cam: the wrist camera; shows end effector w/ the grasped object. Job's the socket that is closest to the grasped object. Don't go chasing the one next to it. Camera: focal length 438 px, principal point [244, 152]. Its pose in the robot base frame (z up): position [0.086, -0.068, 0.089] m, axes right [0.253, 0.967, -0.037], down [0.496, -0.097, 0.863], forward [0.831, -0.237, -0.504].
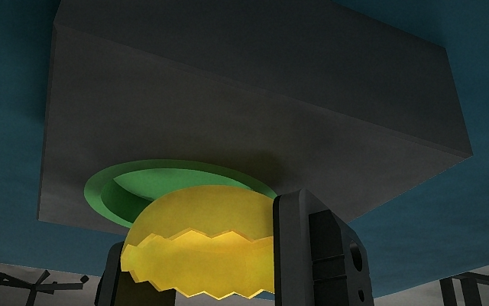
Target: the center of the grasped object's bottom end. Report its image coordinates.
[219, 211]

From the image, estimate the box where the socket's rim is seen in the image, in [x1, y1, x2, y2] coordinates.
[100, 168, 265, 234]

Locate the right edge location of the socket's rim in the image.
[265, 213]

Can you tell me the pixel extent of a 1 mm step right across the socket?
3.2

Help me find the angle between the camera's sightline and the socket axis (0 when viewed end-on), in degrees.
67

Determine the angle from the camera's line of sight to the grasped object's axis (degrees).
64

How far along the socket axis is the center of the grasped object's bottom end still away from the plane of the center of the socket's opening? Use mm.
7 mm

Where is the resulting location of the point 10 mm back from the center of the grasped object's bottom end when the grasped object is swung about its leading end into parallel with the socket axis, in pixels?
[216, 246]

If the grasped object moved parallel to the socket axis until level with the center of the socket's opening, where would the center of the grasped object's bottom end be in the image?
[220, 186]

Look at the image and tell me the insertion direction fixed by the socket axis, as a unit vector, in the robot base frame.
[0.00, 0.00, -1.00]

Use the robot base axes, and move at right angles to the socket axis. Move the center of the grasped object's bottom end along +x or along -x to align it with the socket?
+x

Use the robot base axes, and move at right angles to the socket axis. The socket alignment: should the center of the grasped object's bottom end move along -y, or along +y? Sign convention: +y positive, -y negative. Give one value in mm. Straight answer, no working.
-16

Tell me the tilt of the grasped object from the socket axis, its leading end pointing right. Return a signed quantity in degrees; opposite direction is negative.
-1

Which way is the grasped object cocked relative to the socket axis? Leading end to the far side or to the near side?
Far side

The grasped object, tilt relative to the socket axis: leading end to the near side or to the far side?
Far side

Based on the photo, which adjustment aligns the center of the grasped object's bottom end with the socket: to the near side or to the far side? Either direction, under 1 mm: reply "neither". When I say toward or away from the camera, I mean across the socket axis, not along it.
Far side

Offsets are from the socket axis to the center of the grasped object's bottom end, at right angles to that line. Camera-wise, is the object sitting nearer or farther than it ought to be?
nearer
